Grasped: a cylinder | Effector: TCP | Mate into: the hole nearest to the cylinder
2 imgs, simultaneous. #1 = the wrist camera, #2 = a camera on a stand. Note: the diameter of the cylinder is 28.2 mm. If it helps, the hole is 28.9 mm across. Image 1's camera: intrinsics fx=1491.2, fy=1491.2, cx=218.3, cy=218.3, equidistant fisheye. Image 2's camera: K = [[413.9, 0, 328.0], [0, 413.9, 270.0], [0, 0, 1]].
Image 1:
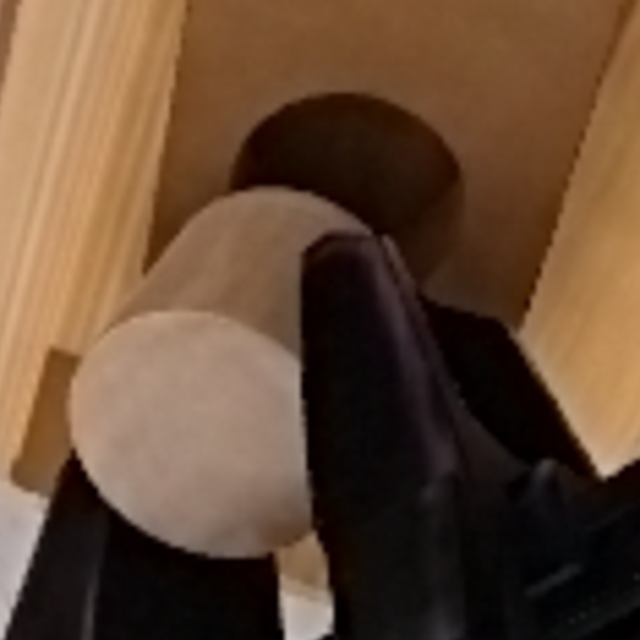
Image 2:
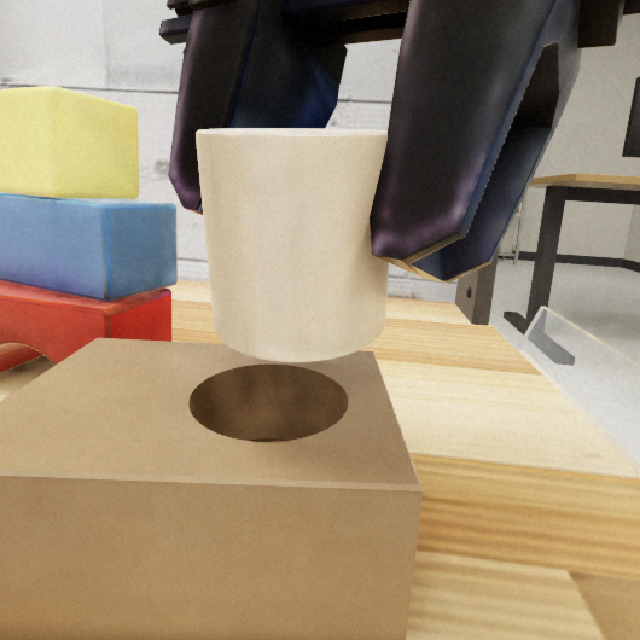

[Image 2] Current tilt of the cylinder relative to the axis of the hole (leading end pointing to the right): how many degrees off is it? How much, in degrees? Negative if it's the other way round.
4
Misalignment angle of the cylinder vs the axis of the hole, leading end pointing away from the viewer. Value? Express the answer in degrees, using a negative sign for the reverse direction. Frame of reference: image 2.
9
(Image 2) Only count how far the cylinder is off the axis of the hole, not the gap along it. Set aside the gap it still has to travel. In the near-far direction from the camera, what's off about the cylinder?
It's too near the camera.
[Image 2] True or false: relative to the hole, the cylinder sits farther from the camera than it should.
False
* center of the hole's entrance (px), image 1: [346, 201]
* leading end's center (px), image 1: [285, 301]
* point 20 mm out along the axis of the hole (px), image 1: [330, 290]
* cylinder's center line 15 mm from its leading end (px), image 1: [247, 366]
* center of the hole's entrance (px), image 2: [270, 395]
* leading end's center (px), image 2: [300, 318]
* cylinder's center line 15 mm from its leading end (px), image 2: [299, 231]
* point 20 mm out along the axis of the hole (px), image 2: [274, 291]
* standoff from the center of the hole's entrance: 16.7 mm
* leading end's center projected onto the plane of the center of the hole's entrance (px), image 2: [296, 409]
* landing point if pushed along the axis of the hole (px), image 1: [302, 227]
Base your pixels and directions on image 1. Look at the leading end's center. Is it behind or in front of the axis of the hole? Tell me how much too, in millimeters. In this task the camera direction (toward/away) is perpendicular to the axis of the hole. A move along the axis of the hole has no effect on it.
4.8 mm behind
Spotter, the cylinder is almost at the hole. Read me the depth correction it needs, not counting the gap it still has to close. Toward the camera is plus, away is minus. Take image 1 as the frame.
+4.8 mm
